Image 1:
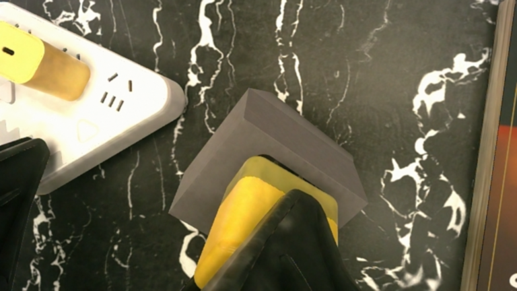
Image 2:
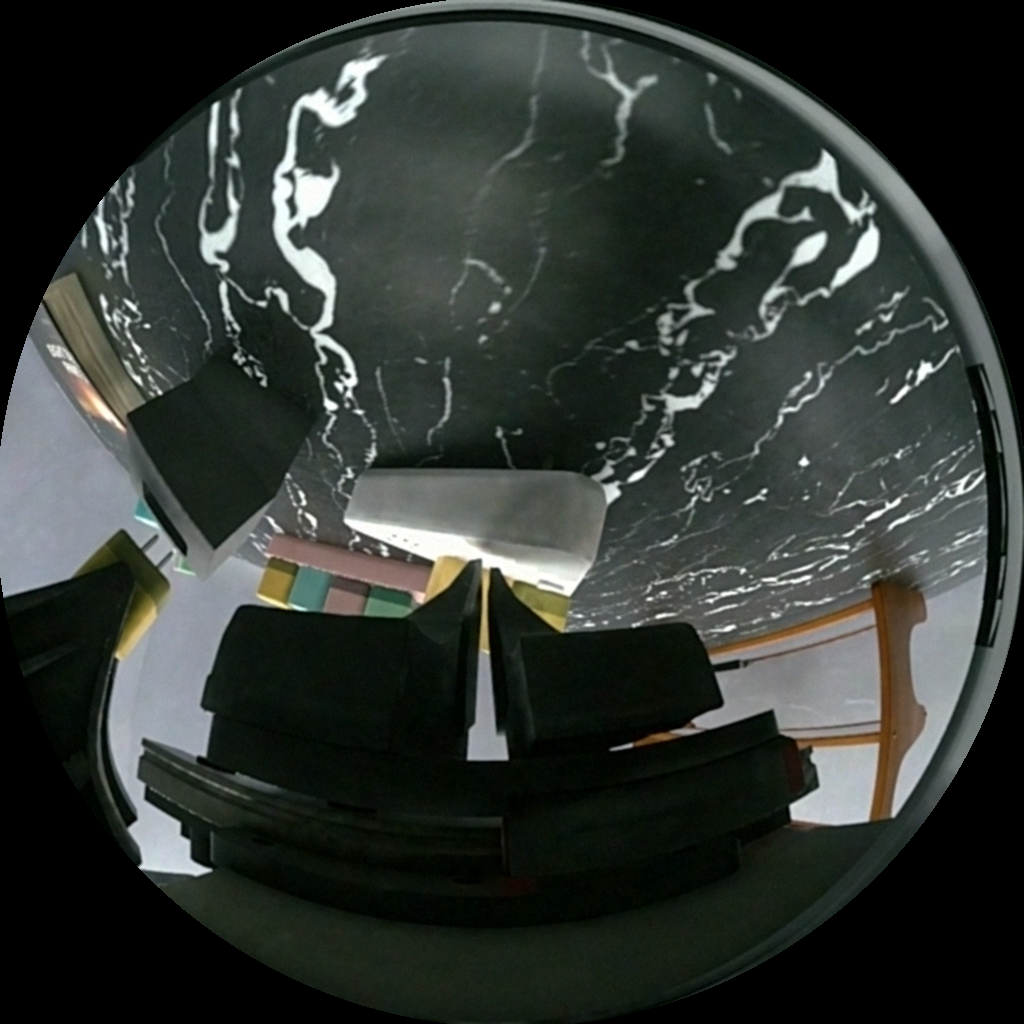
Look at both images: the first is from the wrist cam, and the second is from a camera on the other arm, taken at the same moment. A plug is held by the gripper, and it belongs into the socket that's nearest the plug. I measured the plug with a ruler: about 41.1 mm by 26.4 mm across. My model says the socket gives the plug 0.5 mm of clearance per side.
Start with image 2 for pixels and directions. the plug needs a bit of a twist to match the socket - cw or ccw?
cw
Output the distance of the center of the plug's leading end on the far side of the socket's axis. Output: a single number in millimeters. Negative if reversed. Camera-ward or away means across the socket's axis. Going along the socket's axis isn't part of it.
11.6
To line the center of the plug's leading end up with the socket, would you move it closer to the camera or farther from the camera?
Closer
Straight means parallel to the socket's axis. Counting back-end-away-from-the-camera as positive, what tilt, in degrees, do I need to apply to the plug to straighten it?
10 degrees
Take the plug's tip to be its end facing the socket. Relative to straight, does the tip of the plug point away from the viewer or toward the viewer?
away
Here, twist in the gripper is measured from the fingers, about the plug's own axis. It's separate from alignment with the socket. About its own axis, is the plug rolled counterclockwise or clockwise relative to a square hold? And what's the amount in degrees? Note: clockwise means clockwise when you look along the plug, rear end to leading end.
Counterclockwise, 8 degrees
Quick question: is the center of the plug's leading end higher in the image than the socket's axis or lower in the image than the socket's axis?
Lower
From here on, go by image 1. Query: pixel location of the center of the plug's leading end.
[286, 171]
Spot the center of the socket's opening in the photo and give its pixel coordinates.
[279, 193]
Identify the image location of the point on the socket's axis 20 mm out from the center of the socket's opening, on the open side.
[280, 221]
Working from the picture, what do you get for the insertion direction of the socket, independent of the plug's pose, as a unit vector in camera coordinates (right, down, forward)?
[0.04, -0.48, 0.88]
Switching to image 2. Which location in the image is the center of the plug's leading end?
[165, 544]
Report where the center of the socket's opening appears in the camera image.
[163, 520]
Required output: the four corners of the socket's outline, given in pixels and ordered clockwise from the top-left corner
[141, 476], [188, 544], [186, 559], [143, 498]
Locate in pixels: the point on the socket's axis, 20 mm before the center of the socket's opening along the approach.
[135, 545]
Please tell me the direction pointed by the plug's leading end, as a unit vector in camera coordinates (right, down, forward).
[0.10, -0.54, 0.83]
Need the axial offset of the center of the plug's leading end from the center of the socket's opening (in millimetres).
4.3 mm
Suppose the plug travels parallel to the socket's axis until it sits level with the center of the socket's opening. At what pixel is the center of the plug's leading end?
[170, 539]
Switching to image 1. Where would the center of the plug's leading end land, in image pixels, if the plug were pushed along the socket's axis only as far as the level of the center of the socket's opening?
[285, 166]
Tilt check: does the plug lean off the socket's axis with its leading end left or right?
Right
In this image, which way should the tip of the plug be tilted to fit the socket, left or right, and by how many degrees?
Left, 9 degrees
